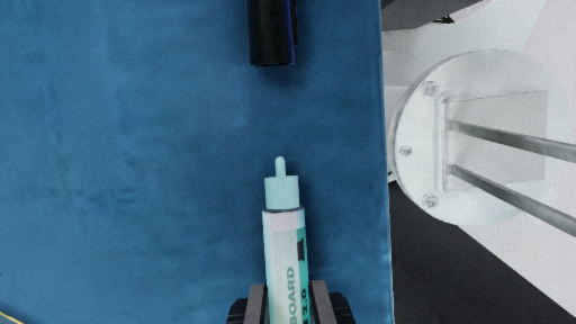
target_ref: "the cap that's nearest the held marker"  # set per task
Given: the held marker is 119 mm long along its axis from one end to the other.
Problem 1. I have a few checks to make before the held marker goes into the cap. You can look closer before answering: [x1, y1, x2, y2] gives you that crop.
[120, 14, 430, 324]
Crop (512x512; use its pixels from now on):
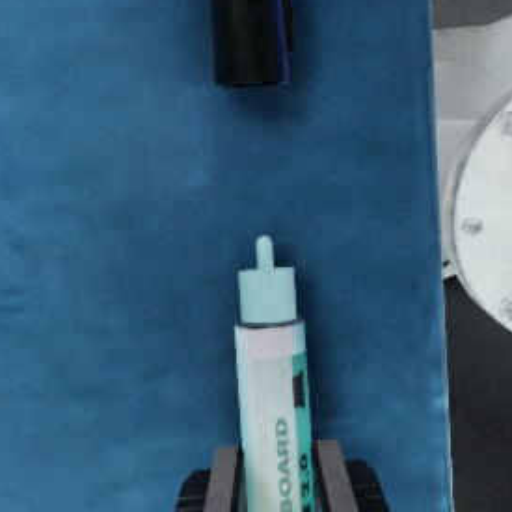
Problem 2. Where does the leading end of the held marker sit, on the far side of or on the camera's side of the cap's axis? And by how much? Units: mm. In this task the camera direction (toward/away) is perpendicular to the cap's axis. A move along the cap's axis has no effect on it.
Unclear from this view: probably between 4.0 mm to the camera's side and 25.0 mm to the far side. I'd look again from closer, or from another side.
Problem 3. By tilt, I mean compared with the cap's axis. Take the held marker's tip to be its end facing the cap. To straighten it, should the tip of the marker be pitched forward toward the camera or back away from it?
The tip should be pitched forward toward the camera.
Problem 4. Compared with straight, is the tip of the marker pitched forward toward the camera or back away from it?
The tip is pitched back away from the camera.
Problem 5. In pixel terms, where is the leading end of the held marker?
(263, 235)
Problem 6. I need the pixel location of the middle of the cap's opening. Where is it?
(251, 84)
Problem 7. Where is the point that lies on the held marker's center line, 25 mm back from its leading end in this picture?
(270, 343)
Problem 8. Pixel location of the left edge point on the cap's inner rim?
(219, 87)
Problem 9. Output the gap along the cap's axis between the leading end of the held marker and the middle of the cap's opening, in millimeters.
33.5
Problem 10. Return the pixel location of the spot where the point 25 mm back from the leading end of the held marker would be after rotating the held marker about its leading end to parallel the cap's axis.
(271, 337)
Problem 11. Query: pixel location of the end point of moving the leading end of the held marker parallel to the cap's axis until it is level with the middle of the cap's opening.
(252, 84)
